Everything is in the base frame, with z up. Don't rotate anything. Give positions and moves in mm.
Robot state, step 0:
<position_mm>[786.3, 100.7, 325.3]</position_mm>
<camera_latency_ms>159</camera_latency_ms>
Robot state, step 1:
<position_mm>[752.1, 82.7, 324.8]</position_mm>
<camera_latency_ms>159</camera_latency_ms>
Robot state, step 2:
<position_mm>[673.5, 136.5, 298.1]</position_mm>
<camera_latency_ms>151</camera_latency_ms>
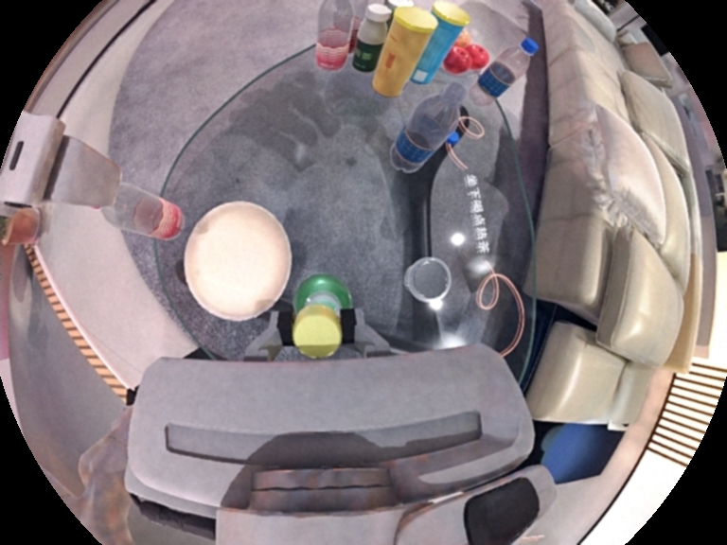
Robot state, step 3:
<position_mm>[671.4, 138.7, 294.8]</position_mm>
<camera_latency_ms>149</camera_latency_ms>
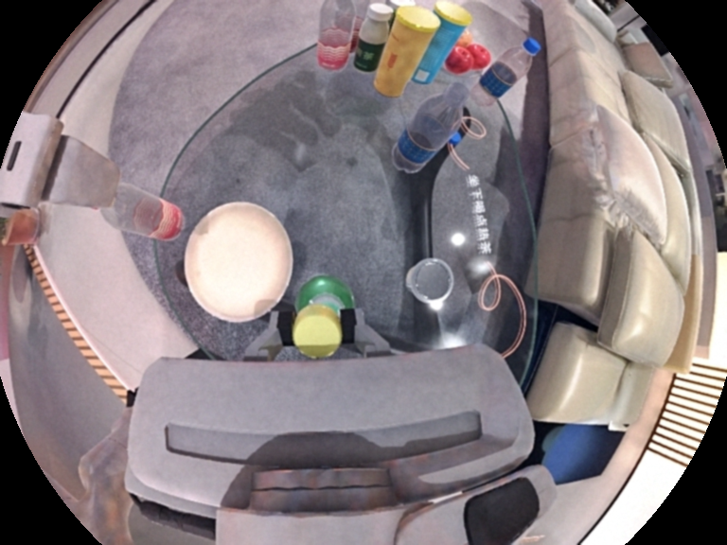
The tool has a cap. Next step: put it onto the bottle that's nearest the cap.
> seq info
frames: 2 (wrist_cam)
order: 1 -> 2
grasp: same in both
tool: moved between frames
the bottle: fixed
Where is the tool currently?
[671.4, 138.7, 294.8]

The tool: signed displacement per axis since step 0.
[-114.9, 38.0, -30.5]
